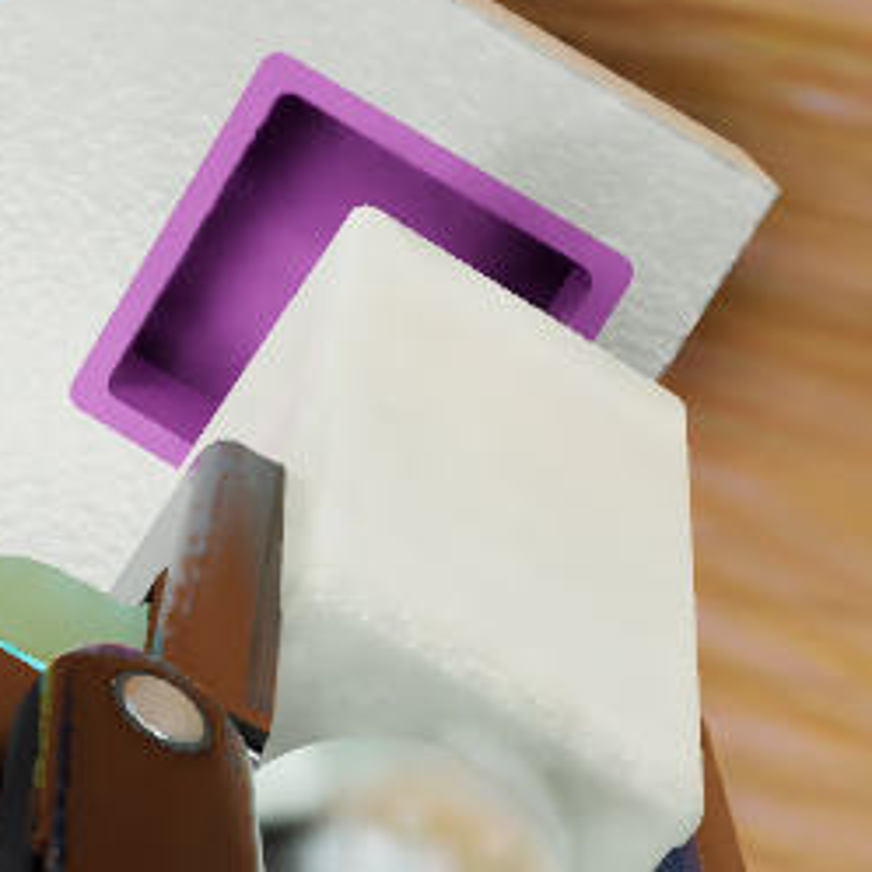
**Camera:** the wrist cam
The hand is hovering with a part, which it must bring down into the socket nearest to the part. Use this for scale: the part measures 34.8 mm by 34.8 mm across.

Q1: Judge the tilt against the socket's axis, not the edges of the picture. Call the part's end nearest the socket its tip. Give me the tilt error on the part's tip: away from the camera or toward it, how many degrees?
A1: Toward the camera, 9°
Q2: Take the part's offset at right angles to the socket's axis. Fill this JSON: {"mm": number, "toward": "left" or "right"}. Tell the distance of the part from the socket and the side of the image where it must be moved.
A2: {"mm": 8.6, "toward": "left"}
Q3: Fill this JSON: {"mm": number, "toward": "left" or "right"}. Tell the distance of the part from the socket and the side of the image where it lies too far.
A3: {"mm": 8.6, "toward": "right"}
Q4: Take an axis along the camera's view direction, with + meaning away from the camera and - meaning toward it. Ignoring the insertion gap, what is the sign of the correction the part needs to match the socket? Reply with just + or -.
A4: -
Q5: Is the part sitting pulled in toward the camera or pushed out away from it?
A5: Pushed out away from the camera, 5.1 mm.
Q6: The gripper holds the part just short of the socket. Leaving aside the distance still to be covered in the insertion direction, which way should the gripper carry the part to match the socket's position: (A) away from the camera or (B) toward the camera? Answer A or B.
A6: B
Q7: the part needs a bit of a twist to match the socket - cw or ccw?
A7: ccw
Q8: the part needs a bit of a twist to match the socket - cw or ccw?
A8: ccw
